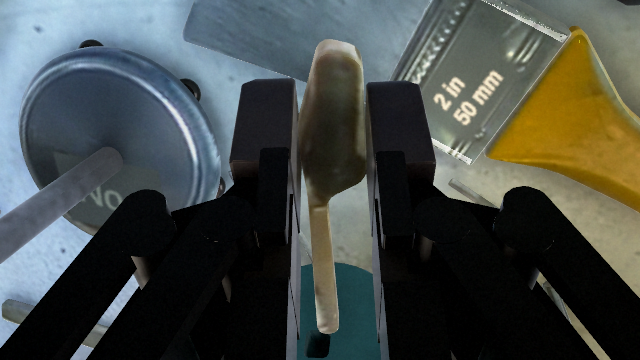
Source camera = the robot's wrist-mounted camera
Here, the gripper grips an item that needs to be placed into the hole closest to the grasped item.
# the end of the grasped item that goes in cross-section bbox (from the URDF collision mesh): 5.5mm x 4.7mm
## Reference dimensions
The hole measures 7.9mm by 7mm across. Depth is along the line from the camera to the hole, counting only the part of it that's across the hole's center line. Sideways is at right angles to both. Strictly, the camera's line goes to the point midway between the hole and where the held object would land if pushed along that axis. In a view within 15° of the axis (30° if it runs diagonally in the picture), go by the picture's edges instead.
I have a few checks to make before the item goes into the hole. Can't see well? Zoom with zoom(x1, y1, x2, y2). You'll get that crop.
zoom(270, 150, 480, 360)
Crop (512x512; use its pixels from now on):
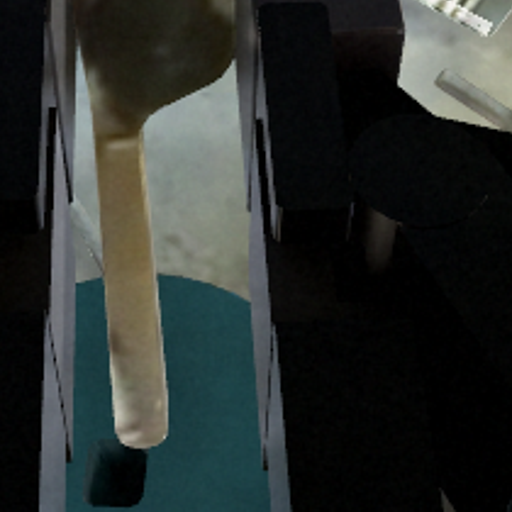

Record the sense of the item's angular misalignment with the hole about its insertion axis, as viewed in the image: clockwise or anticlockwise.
anticlockwise

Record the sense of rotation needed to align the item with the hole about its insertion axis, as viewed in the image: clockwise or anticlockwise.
clockwise

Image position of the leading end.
x=142, y=427

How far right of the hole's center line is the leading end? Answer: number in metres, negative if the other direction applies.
0.0046

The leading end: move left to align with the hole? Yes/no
Yes

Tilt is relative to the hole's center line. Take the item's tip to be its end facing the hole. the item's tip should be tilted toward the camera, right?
no

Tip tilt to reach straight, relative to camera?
8° away from the camera.

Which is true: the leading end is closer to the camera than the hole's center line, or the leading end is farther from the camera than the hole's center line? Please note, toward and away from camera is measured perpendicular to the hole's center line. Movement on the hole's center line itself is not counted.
Closer

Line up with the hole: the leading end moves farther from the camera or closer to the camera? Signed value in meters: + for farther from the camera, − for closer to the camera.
0.0124

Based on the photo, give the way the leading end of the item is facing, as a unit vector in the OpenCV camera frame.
[0.06, 0.79, 0.62]

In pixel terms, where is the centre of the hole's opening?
x=115, y=472

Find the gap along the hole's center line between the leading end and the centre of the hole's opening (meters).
0.0302 m

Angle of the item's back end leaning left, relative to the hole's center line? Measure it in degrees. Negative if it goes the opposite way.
-15

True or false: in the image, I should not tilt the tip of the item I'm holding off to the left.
True

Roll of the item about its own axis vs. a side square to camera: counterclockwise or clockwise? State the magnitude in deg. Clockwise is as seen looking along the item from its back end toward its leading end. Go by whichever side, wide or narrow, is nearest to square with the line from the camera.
Clockwise, 3°
